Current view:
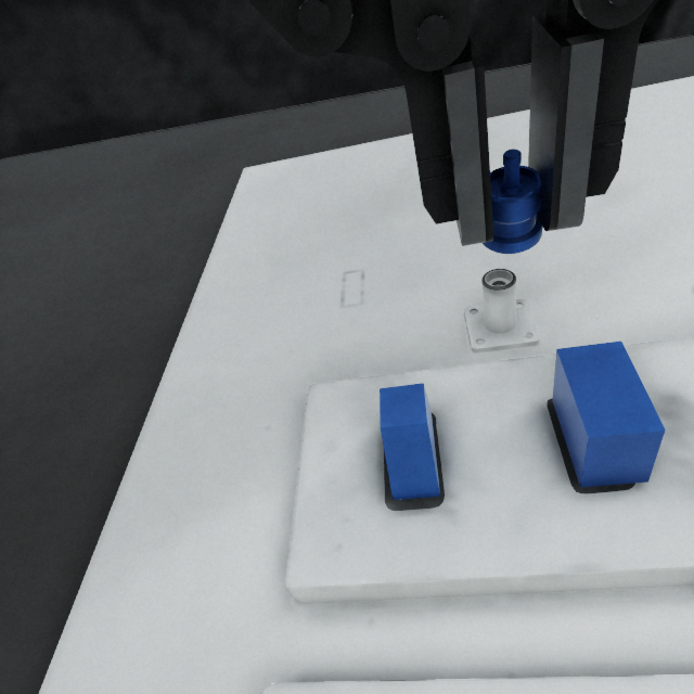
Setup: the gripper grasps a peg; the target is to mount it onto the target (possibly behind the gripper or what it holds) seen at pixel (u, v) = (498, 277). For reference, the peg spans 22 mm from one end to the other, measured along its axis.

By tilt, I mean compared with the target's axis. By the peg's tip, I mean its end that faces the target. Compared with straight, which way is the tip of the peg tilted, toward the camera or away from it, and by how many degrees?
Away from the camera, 7.6°
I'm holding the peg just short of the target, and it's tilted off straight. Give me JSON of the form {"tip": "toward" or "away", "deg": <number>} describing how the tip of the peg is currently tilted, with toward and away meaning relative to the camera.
{"tip": "away", "deg": 7.6}
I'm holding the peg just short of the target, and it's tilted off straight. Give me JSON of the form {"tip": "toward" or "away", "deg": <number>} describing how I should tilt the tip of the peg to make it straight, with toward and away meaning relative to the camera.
{"tip": "toward", "deg": 7.6}
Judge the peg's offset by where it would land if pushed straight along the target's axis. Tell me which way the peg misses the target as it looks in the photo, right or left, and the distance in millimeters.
Right, 3 millimeters
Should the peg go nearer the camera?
Yes
